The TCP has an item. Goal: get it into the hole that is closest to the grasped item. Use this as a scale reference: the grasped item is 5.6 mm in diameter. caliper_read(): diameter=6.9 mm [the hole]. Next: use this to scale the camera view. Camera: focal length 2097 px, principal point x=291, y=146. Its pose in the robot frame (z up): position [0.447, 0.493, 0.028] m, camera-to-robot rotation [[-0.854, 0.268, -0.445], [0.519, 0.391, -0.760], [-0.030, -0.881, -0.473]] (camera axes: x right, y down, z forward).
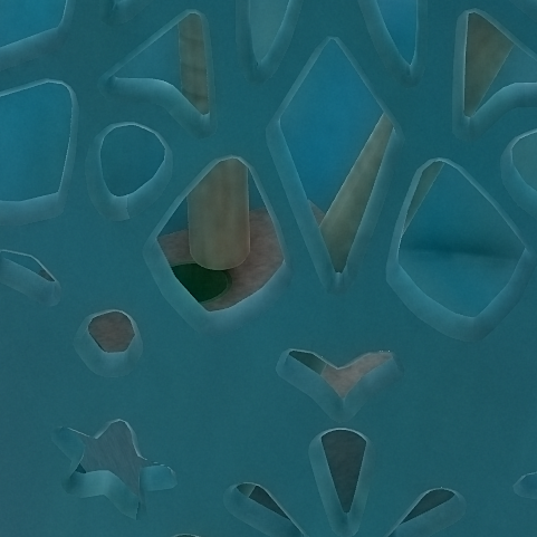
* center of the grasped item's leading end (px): x=220, y=258
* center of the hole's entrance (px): x=190, y=283
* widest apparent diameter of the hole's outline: 75 px
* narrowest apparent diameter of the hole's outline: 39 px
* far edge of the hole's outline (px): x=189, y=263
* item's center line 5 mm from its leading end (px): x=218, y=212
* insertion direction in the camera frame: [0.03, 0.88, 0.47]
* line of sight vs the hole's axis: 58°
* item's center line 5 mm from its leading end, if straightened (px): x=217, y=212
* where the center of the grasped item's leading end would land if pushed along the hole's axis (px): x=221, y=270

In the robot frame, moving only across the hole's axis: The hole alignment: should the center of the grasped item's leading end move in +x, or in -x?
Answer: +x

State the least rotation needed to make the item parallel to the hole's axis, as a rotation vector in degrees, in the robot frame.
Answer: [1, 0, 0]

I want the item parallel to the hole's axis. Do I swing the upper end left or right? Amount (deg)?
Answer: 0°

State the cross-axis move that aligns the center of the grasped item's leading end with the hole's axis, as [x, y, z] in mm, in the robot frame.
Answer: [3.5, 0.3, 0.0]

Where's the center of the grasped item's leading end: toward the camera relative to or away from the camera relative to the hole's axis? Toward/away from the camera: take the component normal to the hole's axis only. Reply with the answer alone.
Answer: away

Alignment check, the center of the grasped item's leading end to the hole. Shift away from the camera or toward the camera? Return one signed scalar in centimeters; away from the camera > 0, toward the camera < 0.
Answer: -0.19

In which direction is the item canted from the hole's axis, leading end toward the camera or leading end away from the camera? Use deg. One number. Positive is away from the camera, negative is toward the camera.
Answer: 1
